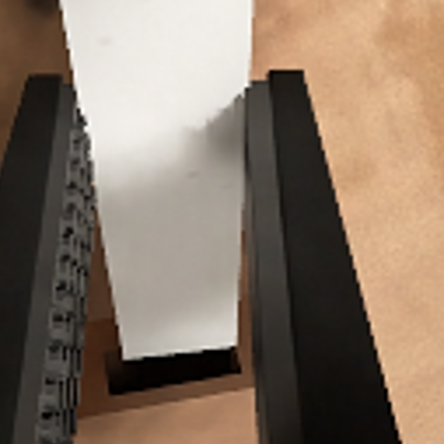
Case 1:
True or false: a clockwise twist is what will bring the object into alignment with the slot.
False
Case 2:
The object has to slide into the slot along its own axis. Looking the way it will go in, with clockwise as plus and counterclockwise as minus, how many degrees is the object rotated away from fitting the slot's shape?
+4°
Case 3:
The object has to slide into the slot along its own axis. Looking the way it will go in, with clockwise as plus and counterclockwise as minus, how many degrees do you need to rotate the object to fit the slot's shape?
-4°
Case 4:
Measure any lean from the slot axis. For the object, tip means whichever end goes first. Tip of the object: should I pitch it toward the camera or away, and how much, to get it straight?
Toward, 13°
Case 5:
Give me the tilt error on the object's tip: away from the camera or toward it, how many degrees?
Away from the camera, 13°
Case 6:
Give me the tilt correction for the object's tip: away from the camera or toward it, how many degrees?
Toward the camera, 13°
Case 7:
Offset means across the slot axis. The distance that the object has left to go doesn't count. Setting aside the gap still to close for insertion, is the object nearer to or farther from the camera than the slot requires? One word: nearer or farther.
farther
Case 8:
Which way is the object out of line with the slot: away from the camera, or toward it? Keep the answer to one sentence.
It is out of line away from the camera.
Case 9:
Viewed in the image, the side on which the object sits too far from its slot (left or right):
Right
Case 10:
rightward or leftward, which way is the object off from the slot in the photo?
rightward
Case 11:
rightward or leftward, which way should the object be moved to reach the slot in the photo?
leftward
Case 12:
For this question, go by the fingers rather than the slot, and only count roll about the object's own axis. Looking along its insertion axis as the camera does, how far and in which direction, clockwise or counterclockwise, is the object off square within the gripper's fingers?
It's 7° counterclockwise off square in the fingers.
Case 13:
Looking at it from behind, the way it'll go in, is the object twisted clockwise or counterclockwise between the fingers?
counterclockwise
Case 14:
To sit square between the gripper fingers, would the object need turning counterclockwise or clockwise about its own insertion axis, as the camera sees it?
Clockwise
